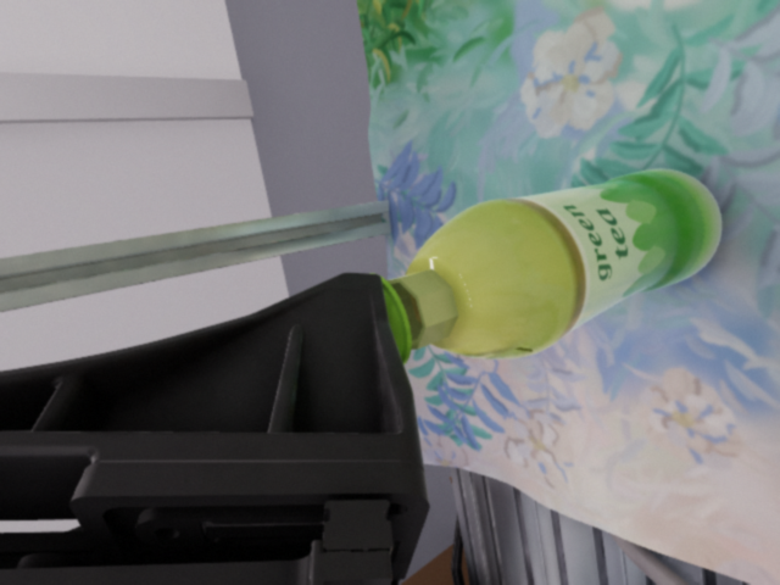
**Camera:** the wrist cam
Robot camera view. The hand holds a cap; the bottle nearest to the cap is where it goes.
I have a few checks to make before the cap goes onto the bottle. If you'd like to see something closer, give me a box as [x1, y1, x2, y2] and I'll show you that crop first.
[330, 280, 460, 410]
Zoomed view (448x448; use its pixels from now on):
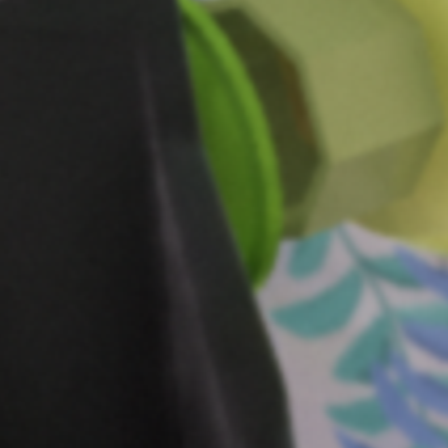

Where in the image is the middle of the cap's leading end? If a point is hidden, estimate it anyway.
(180, 139)

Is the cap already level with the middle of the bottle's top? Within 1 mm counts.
No

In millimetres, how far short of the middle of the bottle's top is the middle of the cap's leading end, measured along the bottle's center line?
7.6 mm

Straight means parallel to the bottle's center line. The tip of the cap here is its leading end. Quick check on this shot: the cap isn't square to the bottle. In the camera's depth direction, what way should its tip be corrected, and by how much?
Away from the camera, 5°

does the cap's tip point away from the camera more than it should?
no

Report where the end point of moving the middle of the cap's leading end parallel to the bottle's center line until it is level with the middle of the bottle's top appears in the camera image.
(240, 119)

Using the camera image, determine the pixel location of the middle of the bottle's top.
(239, 119)
